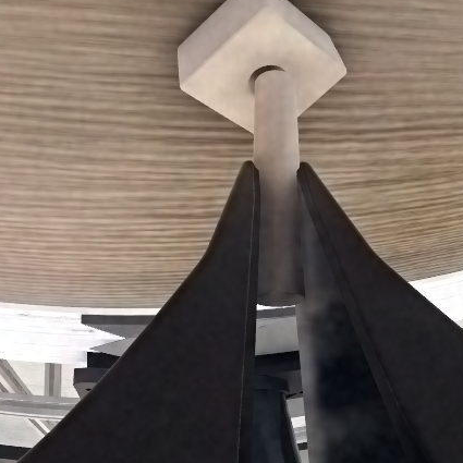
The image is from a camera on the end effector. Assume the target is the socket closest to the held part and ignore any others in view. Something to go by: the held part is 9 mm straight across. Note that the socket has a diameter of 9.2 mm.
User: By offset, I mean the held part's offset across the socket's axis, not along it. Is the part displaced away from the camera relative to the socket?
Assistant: No
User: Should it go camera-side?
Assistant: No.
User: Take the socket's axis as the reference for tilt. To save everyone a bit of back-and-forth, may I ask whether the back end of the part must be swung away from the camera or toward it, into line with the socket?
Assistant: Toward
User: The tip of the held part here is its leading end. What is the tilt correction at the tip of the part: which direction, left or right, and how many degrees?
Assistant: Left, 13°
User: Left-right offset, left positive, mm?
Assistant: -1.4 mm
